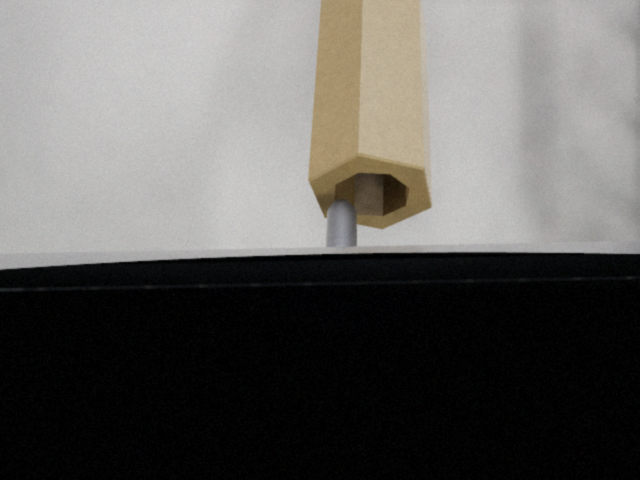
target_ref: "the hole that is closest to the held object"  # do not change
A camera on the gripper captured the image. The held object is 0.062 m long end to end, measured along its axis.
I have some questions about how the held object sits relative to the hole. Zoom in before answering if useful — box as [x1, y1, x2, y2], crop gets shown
[240, 130, 480, 370]
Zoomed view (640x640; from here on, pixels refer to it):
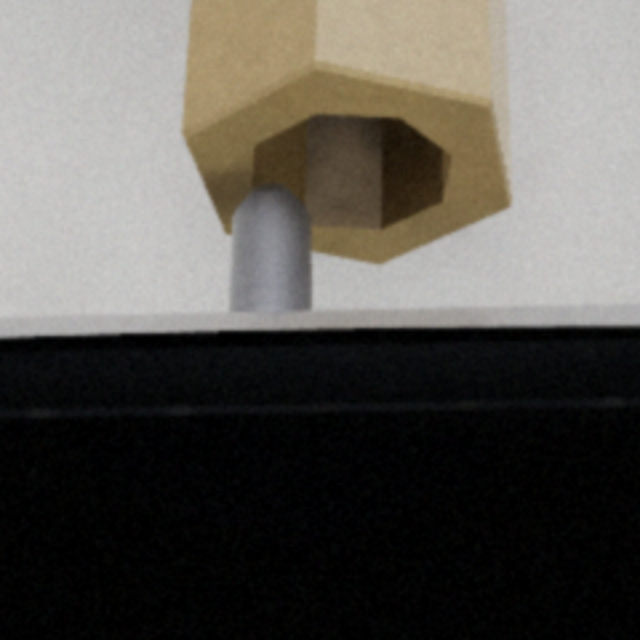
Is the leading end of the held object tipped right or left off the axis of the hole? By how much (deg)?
1° left
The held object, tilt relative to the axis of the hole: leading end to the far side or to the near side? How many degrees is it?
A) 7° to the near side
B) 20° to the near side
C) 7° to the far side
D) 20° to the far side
D
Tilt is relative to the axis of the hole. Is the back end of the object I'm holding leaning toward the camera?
Yes.
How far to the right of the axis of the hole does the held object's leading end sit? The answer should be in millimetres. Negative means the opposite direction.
-6
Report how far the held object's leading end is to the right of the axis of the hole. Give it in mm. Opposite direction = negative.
-6
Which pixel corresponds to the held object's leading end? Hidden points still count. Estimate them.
[272, 200]
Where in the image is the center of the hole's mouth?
[350, 174]
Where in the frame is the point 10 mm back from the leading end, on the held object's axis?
[270, 281]
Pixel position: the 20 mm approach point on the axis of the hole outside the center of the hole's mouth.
[346, 400]
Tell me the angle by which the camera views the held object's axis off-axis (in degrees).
36
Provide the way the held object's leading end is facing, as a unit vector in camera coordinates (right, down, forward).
[0.04, -0.63, 0.78]
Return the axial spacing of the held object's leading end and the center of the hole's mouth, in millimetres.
3
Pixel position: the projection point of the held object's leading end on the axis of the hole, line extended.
[349, 202]
